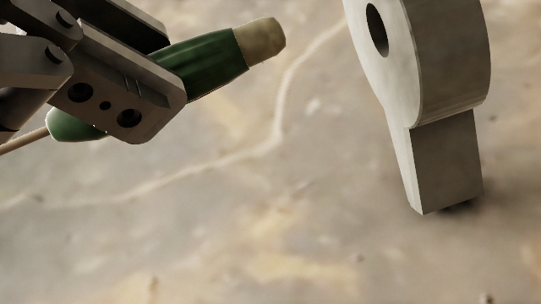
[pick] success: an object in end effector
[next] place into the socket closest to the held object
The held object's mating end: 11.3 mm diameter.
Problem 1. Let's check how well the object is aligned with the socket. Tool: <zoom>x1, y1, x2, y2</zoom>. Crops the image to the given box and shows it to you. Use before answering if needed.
<zoom>170, 0, 450, 280</zoom>
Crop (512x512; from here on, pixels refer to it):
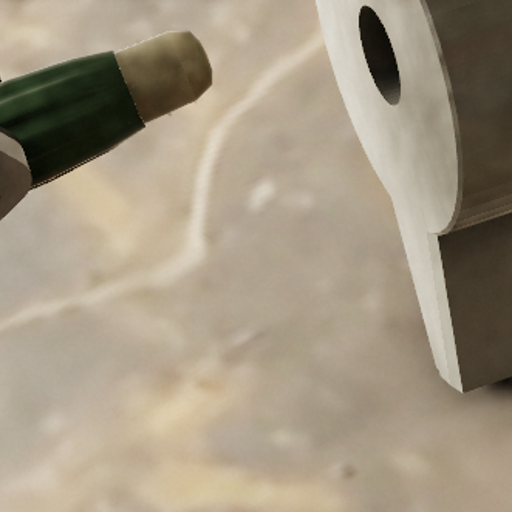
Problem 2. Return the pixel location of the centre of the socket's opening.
(379, 55)
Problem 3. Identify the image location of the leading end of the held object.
(207, 55)
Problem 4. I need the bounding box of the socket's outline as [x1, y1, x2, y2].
[358, 5, 400, 105]
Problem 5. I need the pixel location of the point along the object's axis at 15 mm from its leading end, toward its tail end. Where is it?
(113, 95)
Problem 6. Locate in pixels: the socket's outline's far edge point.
(365, 59)
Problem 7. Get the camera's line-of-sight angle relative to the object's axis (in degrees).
89.5
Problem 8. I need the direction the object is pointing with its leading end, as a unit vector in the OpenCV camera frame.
[0.92, -0.39, -0.03]
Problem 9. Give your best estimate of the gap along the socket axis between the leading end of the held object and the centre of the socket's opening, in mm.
26.4
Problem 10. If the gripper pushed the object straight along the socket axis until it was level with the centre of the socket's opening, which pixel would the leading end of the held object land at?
(372, 3)
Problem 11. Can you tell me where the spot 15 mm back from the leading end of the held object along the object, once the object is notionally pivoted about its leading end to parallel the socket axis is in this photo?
(111, 85)
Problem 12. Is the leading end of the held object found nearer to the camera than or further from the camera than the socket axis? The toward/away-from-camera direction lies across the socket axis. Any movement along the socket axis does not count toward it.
Nearer
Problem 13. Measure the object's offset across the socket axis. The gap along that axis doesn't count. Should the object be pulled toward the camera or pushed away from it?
pushed
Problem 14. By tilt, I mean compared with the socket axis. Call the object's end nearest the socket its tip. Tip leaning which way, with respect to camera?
Toward the camera.
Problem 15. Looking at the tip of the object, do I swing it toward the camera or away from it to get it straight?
Away
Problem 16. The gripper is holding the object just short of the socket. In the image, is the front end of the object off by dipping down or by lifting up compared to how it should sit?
up
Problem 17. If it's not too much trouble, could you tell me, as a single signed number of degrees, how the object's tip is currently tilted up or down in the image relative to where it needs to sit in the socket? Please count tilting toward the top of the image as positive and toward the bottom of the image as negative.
+5.4°
